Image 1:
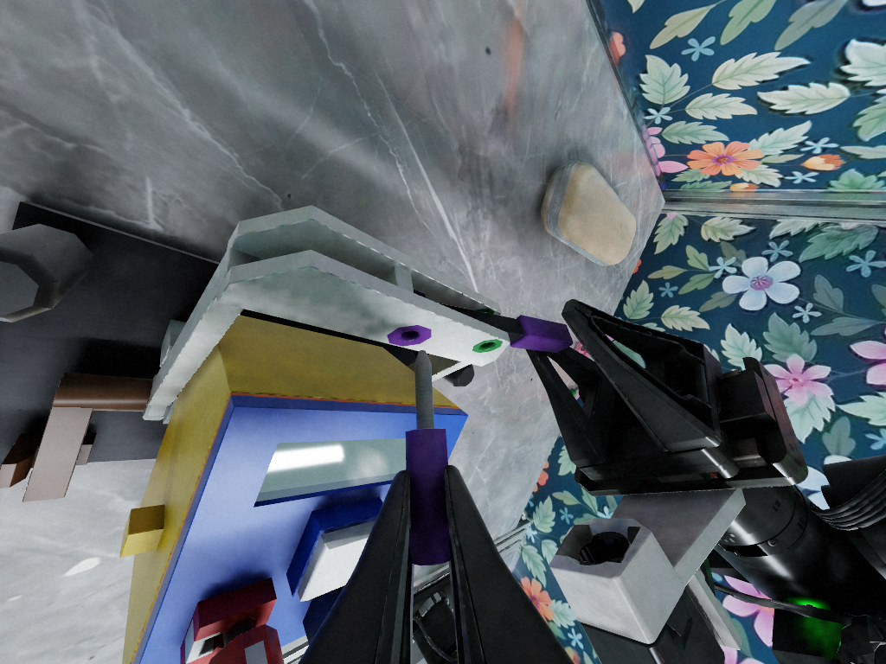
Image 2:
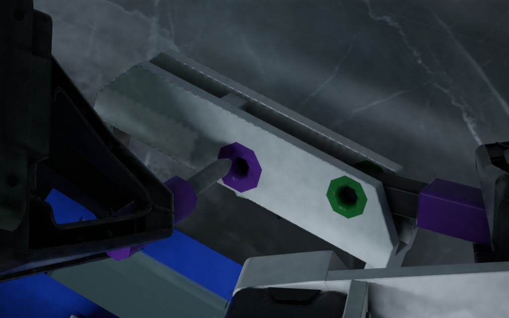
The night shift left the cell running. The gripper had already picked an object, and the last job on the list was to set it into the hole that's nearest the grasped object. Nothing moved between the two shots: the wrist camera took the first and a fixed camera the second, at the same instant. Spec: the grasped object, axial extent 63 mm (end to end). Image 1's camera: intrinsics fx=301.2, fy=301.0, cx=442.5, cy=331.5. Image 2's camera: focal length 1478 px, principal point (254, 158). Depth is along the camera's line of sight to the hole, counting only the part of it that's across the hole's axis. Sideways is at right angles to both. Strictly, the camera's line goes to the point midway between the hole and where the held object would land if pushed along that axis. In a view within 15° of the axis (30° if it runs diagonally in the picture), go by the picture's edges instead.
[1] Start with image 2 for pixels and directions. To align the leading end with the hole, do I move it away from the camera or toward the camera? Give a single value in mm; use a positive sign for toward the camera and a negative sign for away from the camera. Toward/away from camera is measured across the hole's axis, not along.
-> -4
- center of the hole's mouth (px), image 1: (409, 336)
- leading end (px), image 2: (229, 161)
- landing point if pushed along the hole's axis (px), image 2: (242, 153)
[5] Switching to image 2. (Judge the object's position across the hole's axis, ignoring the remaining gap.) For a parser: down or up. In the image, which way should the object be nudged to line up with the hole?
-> down
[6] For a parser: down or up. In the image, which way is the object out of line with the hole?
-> up
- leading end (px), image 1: (422, 350)
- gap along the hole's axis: 9 mm
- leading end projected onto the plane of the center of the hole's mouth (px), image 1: (419, 330)
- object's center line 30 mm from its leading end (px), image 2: (176, 197)
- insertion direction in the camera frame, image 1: [-0.17, -0.88, 0.44]
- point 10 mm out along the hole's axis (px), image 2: (223, 176)
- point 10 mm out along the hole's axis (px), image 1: (413, 359)
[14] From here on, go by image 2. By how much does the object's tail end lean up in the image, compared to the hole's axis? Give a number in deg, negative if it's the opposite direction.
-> -2
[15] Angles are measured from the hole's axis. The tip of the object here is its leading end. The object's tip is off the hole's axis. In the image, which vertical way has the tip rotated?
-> Up
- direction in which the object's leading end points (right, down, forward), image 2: [0.55, -0.38, 0.75]
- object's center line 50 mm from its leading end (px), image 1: (429, 506)
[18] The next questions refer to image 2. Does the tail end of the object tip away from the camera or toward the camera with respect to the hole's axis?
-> away
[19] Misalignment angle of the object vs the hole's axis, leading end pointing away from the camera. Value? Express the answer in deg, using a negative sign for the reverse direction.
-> -6
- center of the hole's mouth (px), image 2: (238, 167)
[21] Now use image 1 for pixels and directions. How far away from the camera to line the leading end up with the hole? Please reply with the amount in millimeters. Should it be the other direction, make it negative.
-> +4
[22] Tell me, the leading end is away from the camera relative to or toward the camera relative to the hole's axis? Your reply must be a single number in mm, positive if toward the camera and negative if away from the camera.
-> +4
